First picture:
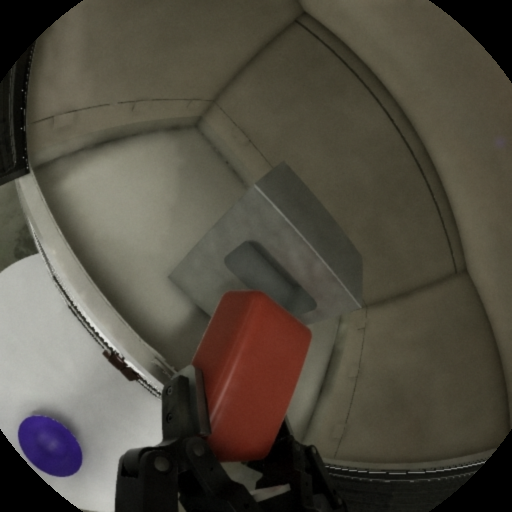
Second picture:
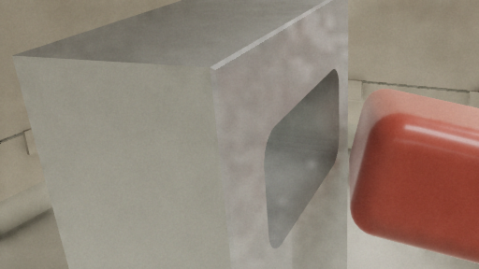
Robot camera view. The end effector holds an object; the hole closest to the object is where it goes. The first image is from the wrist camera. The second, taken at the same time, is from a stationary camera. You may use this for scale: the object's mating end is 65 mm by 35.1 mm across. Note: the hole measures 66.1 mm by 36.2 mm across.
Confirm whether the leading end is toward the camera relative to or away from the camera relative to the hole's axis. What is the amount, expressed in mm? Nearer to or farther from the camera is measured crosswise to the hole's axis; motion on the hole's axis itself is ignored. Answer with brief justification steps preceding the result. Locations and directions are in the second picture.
The second picture: leading end at (357, 146), hole at (309, 149)
The first picture: leading end at (273, 310), hole at (270, 284)
Let g be the gap along the axis, d the offset away from the second picture's camera, and s the offset downward in the second picture
s ≈ -2.8 mm
In the second picture it looks 15.0 mm out along the axis: 0.95 g + 0.3 d = 15.0
In the first picture it looks 9.0 mm across the axis (right is positive): 0.59 d - 0.81 s = 9.0
Solving: g = 12.2 mm, d = 11.4 mm
Final answer: away, 11.4 mm
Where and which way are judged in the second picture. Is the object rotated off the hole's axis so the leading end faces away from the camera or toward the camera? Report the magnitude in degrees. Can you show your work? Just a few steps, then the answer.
If it were straight, the object would be seen about 77° from end-on
It's seen about 94° from end-on
Its back end leans 94 - 77 = 17° away from the camera, so its leading end points toward the camera
Final answer: toward, 17 degrees
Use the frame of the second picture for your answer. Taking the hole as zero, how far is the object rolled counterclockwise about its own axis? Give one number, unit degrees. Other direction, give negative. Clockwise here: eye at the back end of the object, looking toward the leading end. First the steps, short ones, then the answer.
Across its leading end, its midline runs from (346, 187) to (368, 104)
Matched to the hole, that would run from (346, 183) to (368, 107)
So it's rolled about 13° clockwise
Final answer: -13
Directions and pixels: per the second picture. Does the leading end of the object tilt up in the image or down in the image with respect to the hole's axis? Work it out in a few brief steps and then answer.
Leading end at (357, 146)
30 mm back along its center line: (454, 169)
If it were straight, that would be at (459, 159)
The difference has a component of 11.3 px down in the image
At about 3.32 px/mm, that's 11.3 / 3.32 = 3.4 mm
Its back end leans asin(3.4 / 30) = 7° that way, so its leading end points up in the image
Final answer: up
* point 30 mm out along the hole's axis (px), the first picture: (252, 320)
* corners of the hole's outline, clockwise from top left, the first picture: (219, 260), (252, 235), (321, 307), (283, 320)
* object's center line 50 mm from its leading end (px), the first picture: (245, 383)
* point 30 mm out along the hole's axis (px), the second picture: (410, 162)
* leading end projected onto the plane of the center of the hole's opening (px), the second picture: (320, 142)
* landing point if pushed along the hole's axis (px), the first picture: (279, 296)
